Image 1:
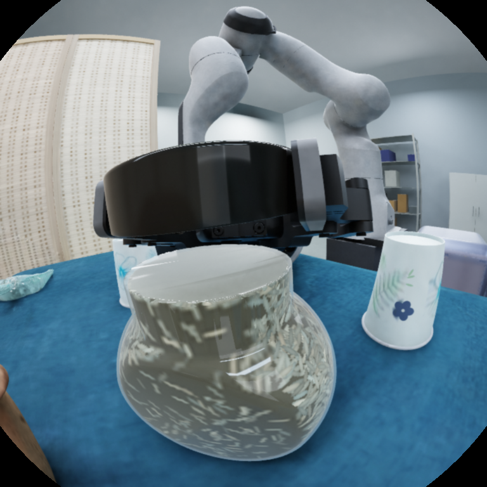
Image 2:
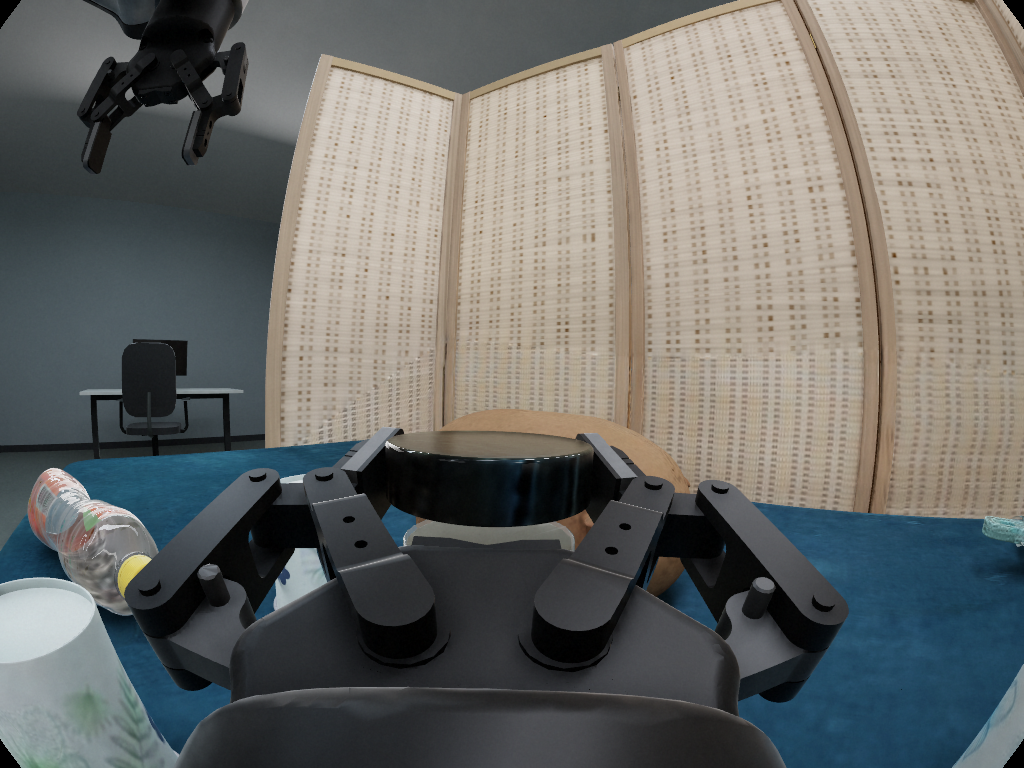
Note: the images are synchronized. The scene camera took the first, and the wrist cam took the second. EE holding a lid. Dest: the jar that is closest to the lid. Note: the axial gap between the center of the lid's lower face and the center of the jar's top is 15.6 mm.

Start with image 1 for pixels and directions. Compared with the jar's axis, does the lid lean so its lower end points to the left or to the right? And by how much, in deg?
2° right
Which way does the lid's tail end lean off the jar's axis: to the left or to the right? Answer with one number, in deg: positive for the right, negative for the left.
-2
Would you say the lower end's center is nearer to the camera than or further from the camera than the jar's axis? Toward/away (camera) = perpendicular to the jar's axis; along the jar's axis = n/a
Further
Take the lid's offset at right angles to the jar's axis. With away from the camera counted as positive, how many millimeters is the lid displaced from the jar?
4 mm
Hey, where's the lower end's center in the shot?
[205, 215]
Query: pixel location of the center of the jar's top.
[206, 262]
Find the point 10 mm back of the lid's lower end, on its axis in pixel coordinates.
[202, 186]
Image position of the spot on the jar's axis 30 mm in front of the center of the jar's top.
[196, 173]
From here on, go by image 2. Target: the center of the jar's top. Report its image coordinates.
[488, 535]
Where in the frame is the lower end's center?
[488, 494]
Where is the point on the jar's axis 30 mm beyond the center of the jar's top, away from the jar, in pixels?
[489, 448]
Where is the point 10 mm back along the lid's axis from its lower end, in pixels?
[489, 464]
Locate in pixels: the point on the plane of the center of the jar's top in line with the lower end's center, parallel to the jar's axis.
[488, 540]
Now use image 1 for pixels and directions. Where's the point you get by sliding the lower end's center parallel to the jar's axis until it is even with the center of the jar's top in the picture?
[210, 258]
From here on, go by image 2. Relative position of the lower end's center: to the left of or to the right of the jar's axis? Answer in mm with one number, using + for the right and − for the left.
0
